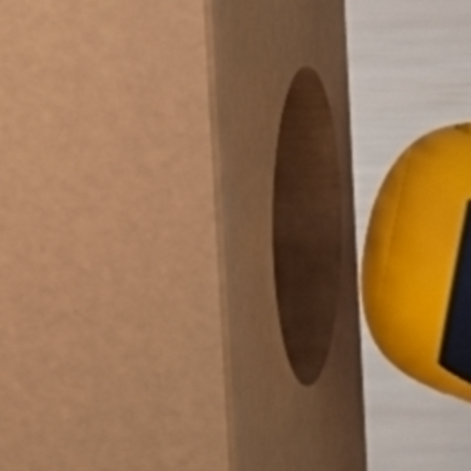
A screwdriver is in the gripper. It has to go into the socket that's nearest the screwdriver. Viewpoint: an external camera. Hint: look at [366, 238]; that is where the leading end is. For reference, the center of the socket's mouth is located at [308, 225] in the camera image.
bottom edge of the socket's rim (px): [308, 386]
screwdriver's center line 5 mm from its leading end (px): [413, 247]
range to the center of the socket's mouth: 41.6 cm
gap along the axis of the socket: 6.7 mm
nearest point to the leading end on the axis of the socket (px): [370, 226]
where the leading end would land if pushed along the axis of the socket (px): [303, 237]
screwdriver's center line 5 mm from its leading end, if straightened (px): [413, 238]
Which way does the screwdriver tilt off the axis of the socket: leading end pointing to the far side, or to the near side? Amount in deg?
near side, 9 degrees
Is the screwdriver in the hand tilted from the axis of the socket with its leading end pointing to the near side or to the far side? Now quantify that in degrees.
near side, 9 degrees
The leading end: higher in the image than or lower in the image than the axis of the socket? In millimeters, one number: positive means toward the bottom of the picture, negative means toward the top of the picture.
1.2
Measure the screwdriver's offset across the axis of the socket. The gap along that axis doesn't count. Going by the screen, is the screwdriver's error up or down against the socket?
The error is down on the screen.
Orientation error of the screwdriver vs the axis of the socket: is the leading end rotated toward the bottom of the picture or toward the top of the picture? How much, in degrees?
up, 10 degrees
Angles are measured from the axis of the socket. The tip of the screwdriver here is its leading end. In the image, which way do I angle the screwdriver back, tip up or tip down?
Tip down
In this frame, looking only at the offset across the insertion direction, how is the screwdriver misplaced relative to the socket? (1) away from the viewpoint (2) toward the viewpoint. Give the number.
2
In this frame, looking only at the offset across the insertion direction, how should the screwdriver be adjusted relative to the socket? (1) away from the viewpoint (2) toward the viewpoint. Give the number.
1
